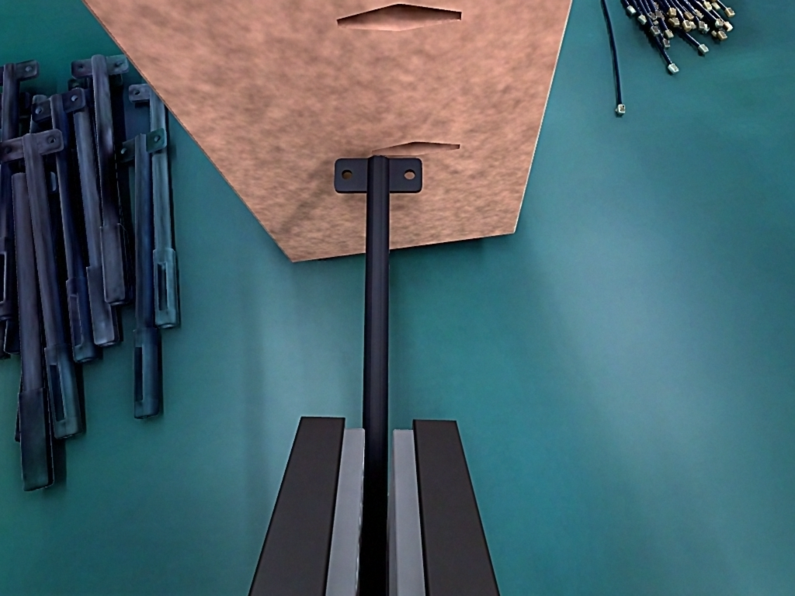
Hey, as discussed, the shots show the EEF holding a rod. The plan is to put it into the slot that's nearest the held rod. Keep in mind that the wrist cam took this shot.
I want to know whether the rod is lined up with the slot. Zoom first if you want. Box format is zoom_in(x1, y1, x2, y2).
zoom_in(140, 90, 530, 480)
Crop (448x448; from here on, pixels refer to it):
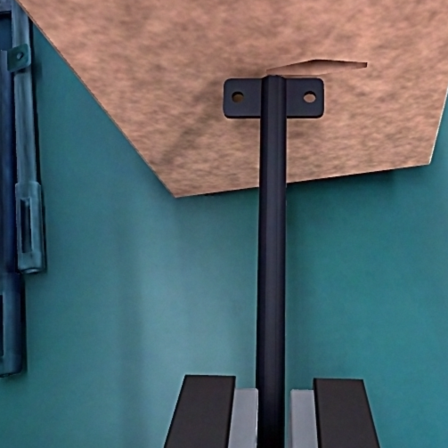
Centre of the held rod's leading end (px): [273, 78]
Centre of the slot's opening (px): [316, 67]
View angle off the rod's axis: 61°
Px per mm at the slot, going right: 5.4
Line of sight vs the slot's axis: 51°
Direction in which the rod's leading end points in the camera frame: [0.00, -0.98, 0.21]
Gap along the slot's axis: 3 mm
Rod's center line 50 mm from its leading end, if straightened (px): [296, 357]
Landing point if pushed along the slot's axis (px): [272, 64]
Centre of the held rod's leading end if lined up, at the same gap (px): [318, 81]
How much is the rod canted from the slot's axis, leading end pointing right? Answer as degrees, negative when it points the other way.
5
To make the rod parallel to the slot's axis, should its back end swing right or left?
Right
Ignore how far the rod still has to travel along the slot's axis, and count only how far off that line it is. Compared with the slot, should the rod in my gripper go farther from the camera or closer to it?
It should go farther from the camera.
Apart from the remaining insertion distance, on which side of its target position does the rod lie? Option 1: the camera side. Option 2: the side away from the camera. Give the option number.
1
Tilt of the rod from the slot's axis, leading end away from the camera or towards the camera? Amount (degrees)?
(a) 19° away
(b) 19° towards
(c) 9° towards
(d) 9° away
c
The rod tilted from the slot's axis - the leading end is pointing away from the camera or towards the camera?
Towards
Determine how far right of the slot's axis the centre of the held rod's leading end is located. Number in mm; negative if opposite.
-8
